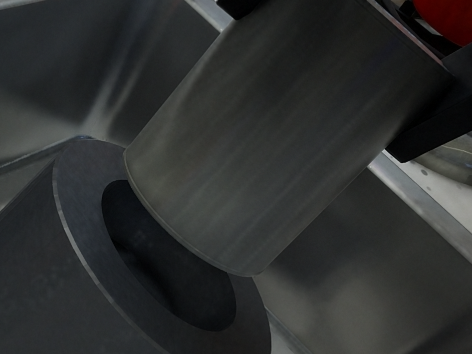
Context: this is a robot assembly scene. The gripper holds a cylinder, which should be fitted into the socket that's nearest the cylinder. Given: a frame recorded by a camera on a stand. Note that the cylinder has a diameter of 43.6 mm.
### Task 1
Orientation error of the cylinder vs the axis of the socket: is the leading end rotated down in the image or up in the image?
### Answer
Down
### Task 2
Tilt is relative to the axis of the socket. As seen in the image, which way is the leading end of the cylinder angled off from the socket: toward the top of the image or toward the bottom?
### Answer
bottom
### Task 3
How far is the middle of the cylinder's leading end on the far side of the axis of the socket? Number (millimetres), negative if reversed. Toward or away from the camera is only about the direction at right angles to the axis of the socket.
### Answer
-2.4
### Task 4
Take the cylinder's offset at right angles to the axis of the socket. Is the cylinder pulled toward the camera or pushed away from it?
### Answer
pulled
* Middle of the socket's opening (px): (172, 252)
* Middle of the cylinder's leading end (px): (195, 208)
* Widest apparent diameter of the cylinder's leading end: 184 px
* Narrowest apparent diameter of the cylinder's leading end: 66 px
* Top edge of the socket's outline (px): (111, 181)
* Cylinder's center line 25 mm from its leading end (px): (265, 131)
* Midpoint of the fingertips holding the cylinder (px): (318, 64)
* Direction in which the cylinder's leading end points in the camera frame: [-0.61, 0.69, 0.39]
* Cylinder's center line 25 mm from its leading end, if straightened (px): (273, 140)
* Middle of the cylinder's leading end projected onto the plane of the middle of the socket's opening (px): (157, 241)
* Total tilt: 7°
